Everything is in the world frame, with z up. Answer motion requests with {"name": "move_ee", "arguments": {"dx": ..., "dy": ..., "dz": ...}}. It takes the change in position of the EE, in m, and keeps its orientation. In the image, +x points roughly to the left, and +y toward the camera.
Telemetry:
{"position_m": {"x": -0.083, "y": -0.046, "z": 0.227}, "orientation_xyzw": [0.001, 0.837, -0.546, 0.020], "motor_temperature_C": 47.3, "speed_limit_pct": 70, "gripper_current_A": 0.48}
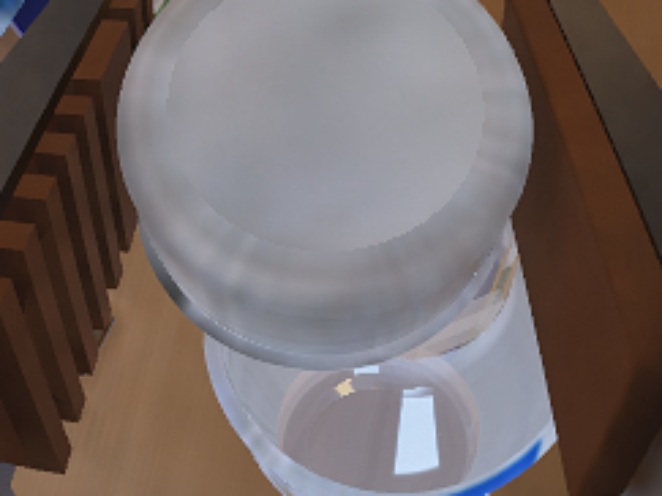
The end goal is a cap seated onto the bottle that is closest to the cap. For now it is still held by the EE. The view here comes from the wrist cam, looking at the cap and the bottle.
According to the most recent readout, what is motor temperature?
47.3 C
